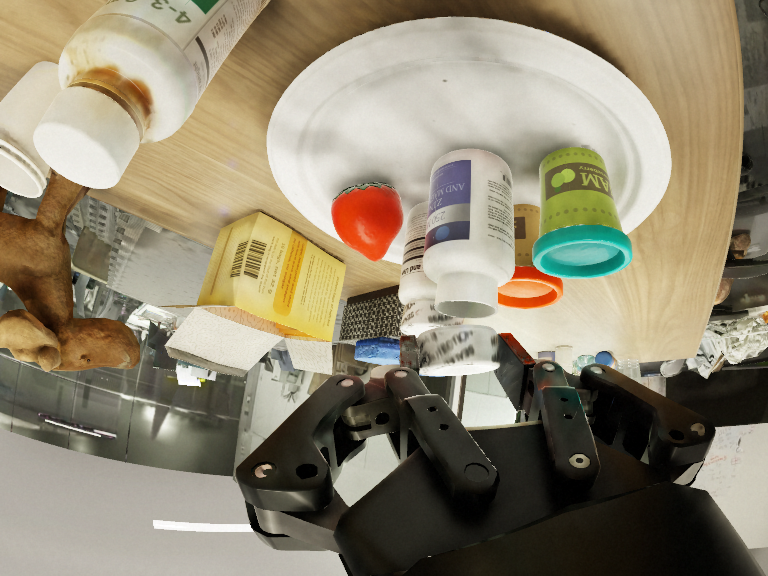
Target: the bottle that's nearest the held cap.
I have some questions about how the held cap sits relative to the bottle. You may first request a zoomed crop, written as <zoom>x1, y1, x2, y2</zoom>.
<zoom>400, 250, 530, 380</zoom>
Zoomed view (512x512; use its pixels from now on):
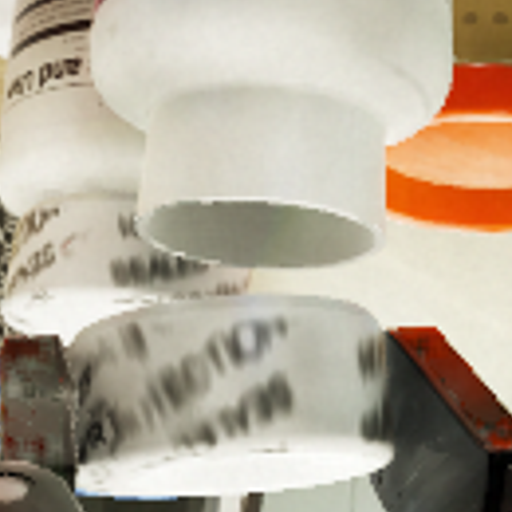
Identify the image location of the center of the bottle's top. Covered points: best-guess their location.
(259,237)
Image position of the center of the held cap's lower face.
(223,331)
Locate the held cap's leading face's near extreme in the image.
(224,291)
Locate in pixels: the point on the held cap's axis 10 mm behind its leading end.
(228,413)
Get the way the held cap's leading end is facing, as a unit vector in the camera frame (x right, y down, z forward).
[-0.01, -0.93, 0.35]
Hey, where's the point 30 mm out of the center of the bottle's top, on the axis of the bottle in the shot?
(238,484)
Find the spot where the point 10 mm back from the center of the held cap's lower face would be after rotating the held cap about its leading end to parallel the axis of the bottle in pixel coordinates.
(215,413)
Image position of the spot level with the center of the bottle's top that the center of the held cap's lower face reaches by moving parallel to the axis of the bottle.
(231,239)
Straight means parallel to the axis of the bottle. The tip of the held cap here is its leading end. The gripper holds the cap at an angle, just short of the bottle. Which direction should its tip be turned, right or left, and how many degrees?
Right, 9 degrees
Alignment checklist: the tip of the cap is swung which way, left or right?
left
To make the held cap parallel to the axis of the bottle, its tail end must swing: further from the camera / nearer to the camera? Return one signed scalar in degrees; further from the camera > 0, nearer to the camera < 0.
1
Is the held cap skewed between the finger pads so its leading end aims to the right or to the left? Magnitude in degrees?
0°
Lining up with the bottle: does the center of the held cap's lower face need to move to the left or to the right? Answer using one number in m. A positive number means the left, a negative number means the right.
-0.003
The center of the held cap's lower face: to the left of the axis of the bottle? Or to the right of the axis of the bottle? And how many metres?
0.003 m left
